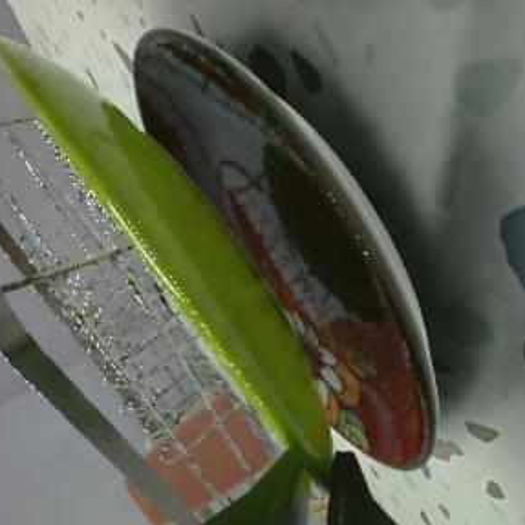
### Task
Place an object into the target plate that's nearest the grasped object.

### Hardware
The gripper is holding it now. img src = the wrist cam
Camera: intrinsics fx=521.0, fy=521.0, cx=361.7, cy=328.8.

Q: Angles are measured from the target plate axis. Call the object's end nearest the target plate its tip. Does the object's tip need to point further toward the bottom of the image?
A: Yes

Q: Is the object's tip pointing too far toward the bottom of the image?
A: No

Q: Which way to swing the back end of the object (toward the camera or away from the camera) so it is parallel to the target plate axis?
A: Toward

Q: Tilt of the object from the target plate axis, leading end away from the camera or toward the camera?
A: Toward

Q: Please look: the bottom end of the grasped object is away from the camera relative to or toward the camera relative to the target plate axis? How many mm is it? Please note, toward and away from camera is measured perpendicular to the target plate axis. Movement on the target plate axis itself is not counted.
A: Can't tell exactly from this view: somewhere between 15 mm toward and 4 mm toward. I'd look again from closer, or from another side.

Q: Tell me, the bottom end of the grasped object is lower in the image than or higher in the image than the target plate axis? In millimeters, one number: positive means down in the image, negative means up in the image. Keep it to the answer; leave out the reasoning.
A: -13

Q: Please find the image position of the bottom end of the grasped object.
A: (226, 264)

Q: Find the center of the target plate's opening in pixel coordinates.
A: (268, 284)

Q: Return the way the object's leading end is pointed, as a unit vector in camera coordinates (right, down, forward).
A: [0.77, -0.58, 0.26]

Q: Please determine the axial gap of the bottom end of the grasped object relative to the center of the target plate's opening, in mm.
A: 11 mm

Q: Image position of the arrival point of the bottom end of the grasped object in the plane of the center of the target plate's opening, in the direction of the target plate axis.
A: (253, 248)
